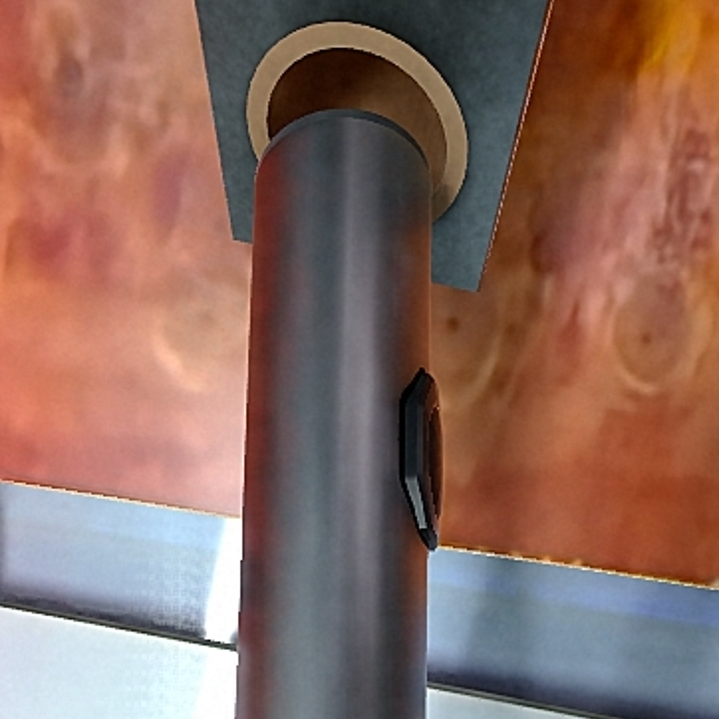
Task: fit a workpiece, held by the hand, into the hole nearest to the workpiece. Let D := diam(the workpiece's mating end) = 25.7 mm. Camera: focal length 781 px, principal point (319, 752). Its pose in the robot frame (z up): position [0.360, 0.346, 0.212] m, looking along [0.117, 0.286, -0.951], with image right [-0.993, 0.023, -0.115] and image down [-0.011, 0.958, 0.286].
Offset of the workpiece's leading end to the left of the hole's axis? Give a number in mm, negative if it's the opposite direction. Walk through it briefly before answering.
Leading end at (343, 188), hole at (355, 146)
Gap along the axis ≈ 7.1 mm
Pushed straight in, it lands at (354, 147)
Its miss has a component of 0.5 px to the left
Scale that way ≈ 6.93 px/mm
Offset = 0.5 / 6.93 = 0.1 mm
Answer: 0.1
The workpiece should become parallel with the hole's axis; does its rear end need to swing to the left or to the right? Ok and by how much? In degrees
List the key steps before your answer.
Leading end at (343, 188)
50 mm back along its center line: (335, 516)
If it were straight, that would be at (252, 497)
The difference has a component of 84.4 px to the right
At about 7.29 px/mm, that's 84.4 / 7.29 = 11.6 mm
Its rear end leans asin(11.6 / 50) = 13° that way, so its leading end points to the left
Answer: 13° left
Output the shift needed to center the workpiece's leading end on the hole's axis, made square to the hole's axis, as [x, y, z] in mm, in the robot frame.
[-0.2, -0.1, 0.3]
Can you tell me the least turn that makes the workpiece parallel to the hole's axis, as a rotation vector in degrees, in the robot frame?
[4, 5, -12]
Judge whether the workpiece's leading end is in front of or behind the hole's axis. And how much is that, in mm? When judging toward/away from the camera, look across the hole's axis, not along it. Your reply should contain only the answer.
0.3 mm behind
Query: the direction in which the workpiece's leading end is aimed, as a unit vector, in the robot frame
[0.00, -0.92, -0.39]
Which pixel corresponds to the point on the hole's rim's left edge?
(267, 107)
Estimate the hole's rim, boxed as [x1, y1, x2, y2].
[267, 47, 446, 224]
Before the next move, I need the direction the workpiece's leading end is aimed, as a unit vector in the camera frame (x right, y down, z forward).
[0.03, -0.99, 0.11]
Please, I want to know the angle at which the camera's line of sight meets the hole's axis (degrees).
44
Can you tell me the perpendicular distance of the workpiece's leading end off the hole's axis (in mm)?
0.3
